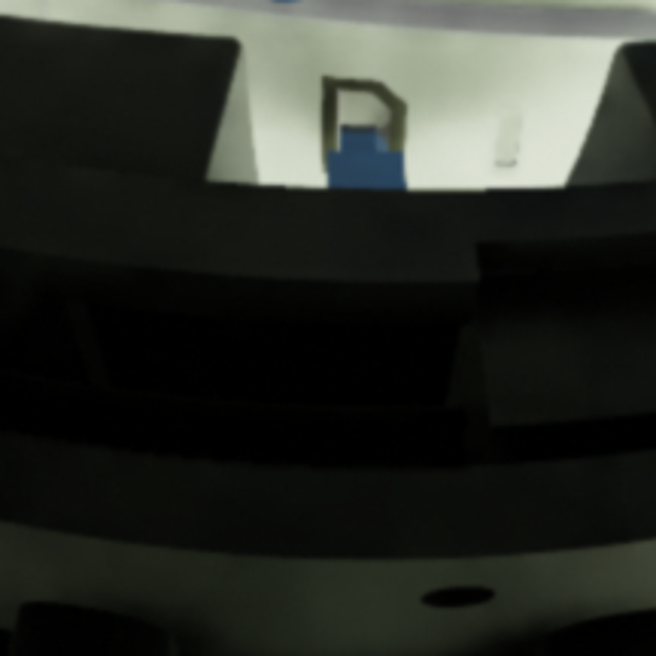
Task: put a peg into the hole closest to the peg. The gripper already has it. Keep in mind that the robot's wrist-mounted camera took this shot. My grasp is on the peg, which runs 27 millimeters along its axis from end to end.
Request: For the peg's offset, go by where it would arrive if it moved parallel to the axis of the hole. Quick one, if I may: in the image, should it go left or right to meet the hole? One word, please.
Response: left
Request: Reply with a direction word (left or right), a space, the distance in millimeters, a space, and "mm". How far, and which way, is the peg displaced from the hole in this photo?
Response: right 1.1 mm
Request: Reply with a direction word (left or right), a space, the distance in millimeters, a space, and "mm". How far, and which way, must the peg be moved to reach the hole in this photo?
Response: left 1.1 mm
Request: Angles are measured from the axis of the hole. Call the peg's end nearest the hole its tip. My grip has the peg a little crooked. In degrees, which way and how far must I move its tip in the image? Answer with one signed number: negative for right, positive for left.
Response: -8°
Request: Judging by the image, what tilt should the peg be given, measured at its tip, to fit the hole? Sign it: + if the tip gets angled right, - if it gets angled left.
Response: 8°
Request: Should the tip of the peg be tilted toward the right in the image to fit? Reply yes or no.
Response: yes
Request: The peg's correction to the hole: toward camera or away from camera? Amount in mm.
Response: Away from camera, 3.4 mm.
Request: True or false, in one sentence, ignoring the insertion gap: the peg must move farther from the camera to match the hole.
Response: True, it must move farther from the camera.
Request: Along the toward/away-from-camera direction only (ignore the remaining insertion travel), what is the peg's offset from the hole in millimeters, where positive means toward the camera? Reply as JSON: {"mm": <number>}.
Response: {"mm": 3.4}
